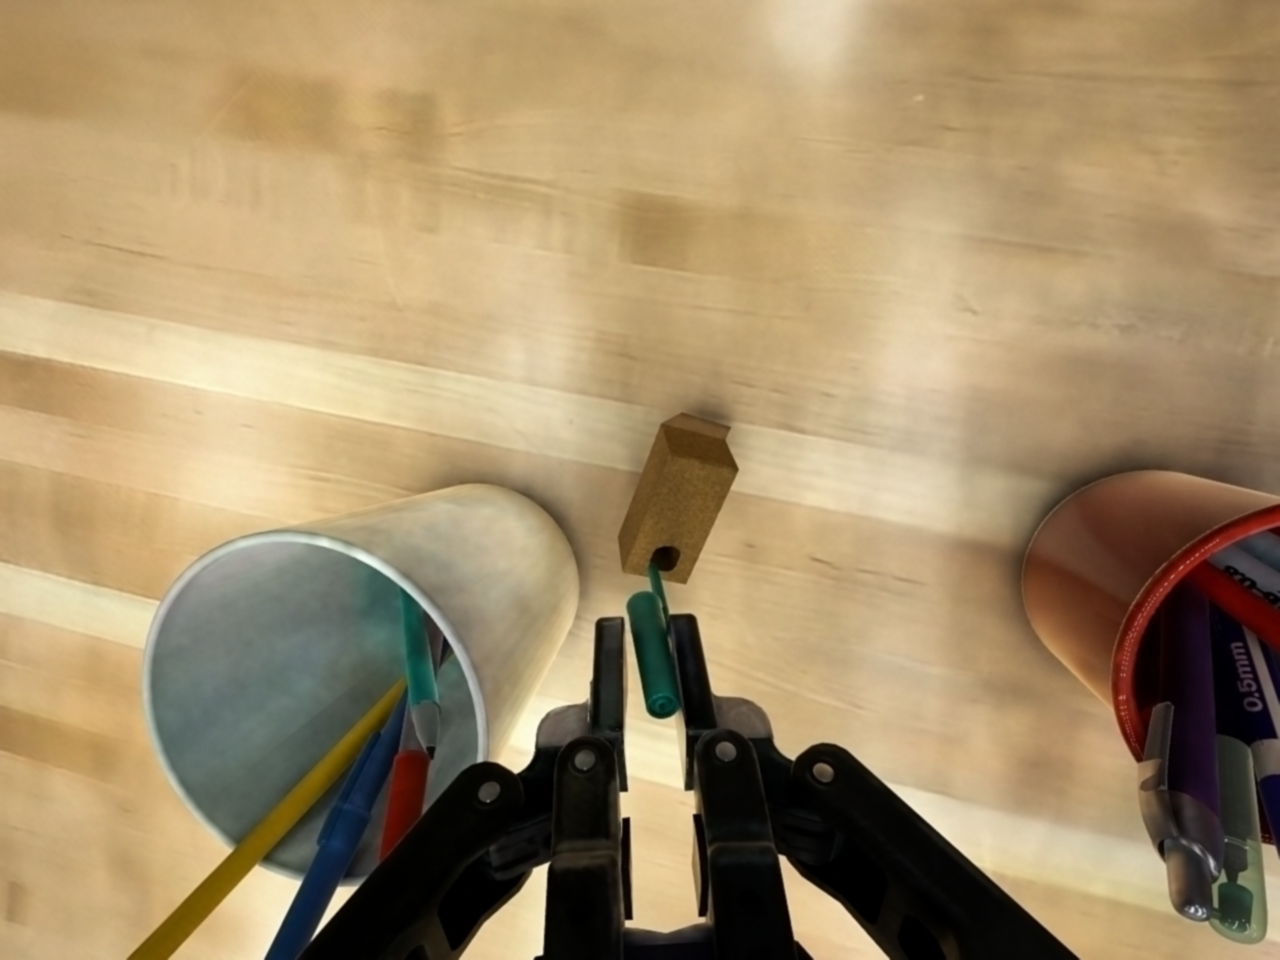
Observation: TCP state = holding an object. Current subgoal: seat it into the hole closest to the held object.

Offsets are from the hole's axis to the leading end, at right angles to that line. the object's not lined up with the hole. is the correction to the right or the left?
to the right
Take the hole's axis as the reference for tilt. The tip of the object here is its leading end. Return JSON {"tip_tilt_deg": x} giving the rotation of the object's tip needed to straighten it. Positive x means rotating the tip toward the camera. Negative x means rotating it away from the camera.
{"tip_tilt_deg": 7}
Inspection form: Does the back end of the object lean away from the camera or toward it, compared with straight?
The back end leans 7° toward the camera.
